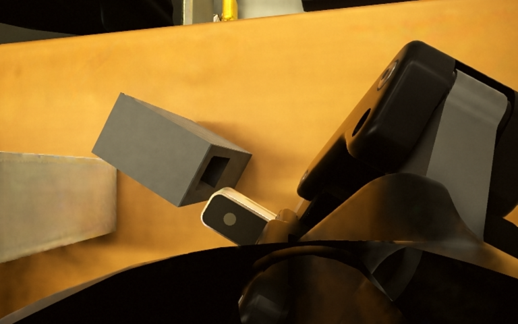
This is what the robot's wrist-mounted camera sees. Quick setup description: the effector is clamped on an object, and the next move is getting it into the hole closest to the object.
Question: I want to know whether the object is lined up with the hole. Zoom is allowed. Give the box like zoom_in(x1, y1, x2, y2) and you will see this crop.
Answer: zoom_in(140, 110, 320, 290)
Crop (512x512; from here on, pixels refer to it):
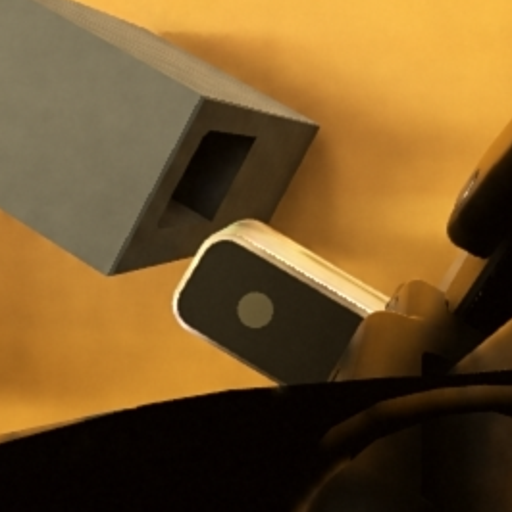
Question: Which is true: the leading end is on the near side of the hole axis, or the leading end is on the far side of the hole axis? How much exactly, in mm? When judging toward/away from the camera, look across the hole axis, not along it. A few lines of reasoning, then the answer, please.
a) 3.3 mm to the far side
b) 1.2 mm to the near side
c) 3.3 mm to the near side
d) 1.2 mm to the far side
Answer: Leading end at [202, 258], hole at [209, 179]
Gap along the axis ≈ 7.5 mm
Pushed straight in, it lands at [166, 236]
Its miss has a component of 6.0 px to the near side
Scale that way ≈ 1.83 px/mm
Offset = 6.0 / 1.83 = 3.3 mm
Answer: c
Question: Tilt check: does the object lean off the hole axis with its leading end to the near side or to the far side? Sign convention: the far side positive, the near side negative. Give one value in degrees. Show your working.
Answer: If it were straight, the object would be seen about 74° from end-on
It's seen about 84° from end-on
Its back end leans 84 - 74 = 10° to the far side, so its leading end points to the near side
Answer: -10
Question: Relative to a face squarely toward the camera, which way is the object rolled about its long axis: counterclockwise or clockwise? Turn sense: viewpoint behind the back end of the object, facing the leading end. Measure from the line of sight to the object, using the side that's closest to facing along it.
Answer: Counterclockwise
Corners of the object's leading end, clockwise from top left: [209, 228], [235, 215], [196, 283], [162, 308]
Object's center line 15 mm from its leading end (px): [277, 303]
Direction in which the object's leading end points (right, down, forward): [-0.86, -0.51, 0.04]
